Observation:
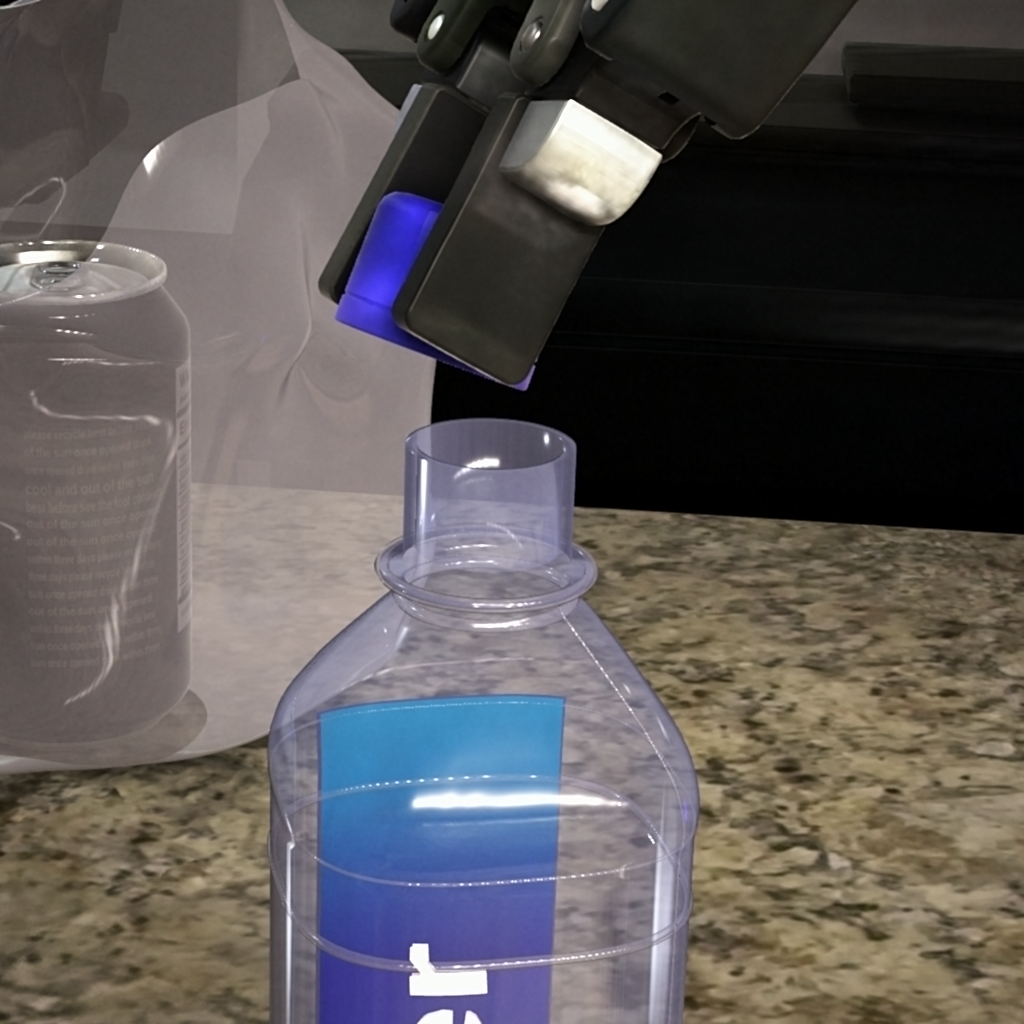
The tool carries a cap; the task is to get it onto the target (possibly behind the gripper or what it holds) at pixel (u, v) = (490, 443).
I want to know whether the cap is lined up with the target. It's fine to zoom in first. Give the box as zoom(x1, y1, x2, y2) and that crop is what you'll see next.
zoom(150, 90, 660, 600)
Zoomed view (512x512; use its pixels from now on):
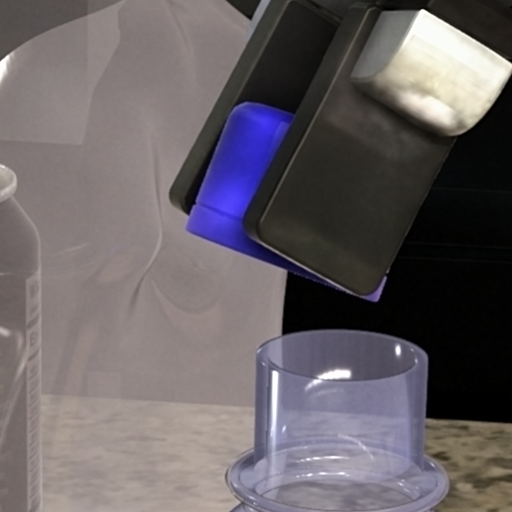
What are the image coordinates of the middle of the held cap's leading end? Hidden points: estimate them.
[280, 266]
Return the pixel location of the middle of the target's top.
[342, 355]
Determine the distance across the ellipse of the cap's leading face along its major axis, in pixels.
205 px
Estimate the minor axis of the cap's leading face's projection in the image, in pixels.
4 px
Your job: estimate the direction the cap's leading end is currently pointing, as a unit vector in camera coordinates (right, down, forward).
[-0.35, 0.94, 0.06]
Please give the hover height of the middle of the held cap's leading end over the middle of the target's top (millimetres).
9.1 mm
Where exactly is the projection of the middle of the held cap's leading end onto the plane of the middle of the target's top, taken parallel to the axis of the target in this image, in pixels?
[279, 324]
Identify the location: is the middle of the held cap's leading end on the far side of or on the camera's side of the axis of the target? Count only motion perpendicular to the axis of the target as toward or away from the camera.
far side
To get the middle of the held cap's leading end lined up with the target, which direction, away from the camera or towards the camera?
towards
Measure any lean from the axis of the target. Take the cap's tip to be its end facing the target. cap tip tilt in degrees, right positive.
-19
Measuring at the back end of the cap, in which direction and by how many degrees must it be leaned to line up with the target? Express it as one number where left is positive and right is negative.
+19°
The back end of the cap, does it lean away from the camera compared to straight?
Yes
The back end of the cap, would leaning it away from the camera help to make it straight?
No
